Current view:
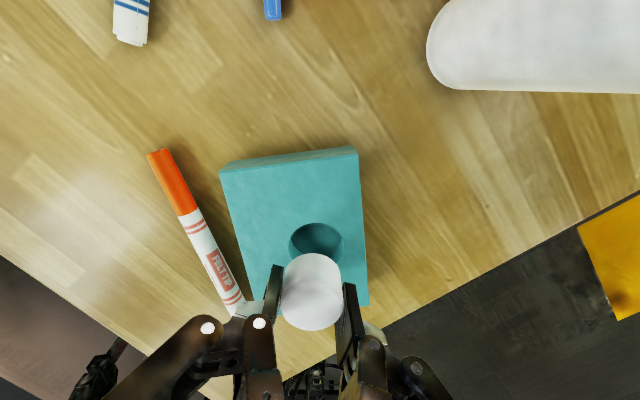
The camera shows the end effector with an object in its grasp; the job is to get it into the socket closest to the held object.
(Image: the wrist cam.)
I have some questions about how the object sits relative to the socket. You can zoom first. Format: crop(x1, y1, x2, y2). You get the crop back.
crop(250, 180, 390, 320)
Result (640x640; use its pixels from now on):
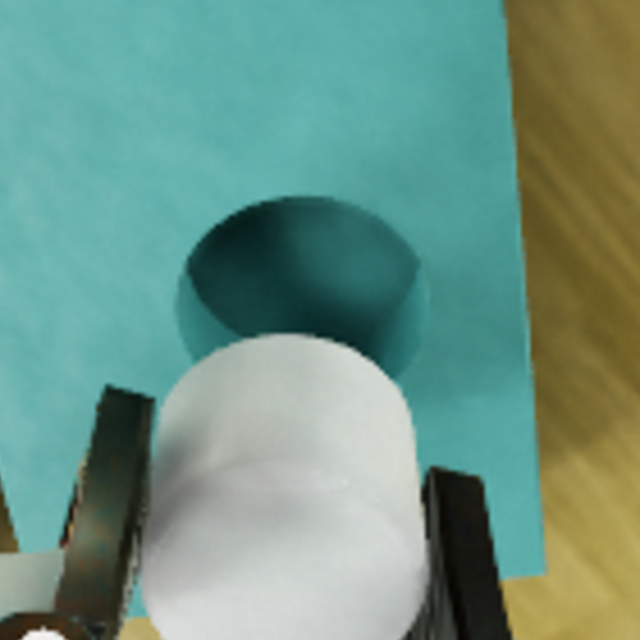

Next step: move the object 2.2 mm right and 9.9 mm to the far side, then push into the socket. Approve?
Not yet. That move goes the wrong way. Move the object 2.2 mm right and 9.9 mm to the near side. Then push it straight in.
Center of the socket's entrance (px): (302, 309)
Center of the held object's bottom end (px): (285, 442)
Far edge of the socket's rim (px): (300, 413)
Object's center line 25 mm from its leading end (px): (284, 582)
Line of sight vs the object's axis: 38 deg
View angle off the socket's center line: 33 deg
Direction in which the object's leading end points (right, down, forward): [-0.02, -0.39, 0.92]
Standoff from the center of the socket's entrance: 17.4 mm
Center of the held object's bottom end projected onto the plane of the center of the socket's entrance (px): (286, 366)
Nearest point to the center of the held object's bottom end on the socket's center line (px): (302, 381)
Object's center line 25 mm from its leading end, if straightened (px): (281, 582)
